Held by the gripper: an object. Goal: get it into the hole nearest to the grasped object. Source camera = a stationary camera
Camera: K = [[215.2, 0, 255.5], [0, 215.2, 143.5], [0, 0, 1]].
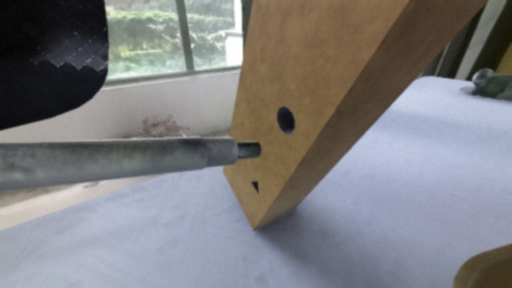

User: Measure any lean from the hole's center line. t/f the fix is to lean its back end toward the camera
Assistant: false
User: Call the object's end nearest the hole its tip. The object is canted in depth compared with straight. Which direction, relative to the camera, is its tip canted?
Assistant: Away from the camera
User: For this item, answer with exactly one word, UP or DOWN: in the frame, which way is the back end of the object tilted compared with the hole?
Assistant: UP
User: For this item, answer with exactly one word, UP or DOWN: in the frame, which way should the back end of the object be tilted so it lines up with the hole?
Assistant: DOWN
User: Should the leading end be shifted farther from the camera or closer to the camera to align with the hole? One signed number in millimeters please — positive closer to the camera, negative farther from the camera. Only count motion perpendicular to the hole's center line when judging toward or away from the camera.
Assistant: 1.8
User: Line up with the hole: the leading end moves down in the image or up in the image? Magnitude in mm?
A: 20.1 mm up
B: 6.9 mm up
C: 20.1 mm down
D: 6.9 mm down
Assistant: B
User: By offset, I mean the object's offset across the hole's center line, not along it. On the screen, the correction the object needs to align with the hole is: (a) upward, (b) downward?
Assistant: (a) upward
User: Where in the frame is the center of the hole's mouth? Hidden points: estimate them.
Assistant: [285, 120]
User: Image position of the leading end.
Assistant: [256, 149]
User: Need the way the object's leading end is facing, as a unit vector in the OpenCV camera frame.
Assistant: [0.80, -0.03, 0.60]
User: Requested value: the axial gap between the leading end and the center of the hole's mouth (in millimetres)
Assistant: 14.7 mm
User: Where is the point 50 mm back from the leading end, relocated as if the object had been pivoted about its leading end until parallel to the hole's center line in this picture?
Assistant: [88, 207]
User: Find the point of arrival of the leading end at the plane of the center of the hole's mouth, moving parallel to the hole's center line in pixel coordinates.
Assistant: [288, 138]
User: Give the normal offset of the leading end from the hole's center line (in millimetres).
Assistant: 7.1 mm
